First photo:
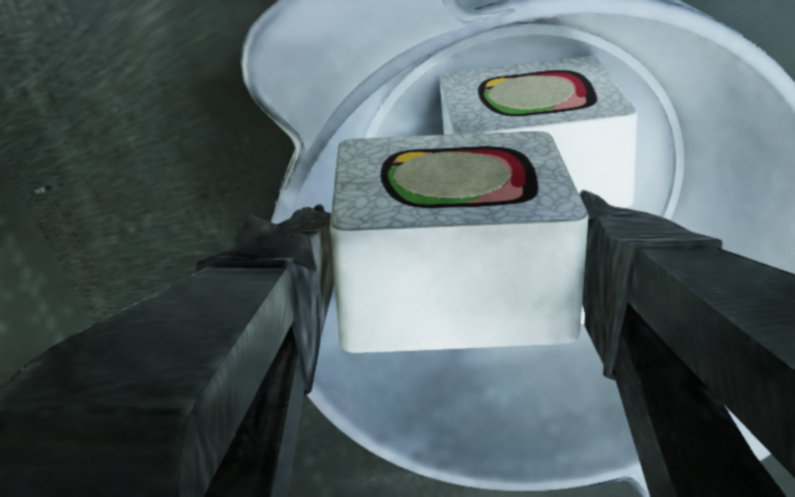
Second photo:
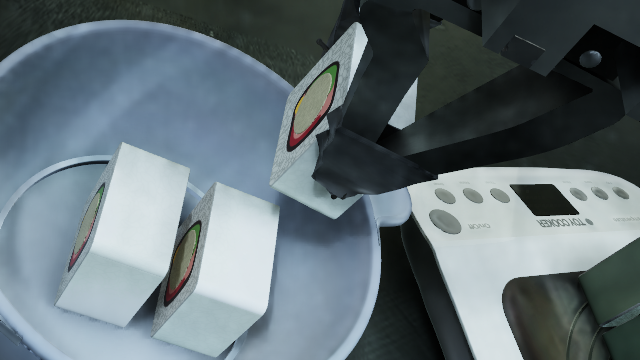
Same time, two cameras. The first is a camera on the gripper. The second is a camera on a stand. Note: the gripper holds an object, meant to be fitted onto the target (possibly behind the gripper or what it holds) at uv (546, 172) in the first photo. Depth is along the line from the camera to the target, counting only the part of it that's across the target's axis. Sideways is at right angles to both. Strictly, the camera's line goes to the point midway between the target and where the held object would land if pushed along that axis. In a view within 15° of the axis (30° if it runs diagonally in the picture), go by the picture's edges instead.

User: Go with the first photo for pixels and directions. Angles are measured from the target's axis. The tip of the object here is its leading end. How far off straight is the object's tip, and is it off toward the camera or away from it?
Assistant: 4°, away from the camera

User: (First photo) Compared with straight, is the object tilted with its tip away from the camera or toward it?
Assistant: It's tilted with its tip away from the camera.

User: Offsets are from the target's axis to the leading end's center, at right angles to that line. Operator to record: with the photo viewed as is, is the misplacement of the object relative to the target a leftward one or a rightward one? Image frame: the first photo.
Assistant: Leftward

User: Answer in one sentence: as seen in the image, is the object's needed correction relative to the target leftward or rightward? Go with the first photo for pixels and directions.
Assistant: Its needed correction is rightward.

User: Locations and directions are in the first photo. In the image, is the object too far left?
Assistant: Yes
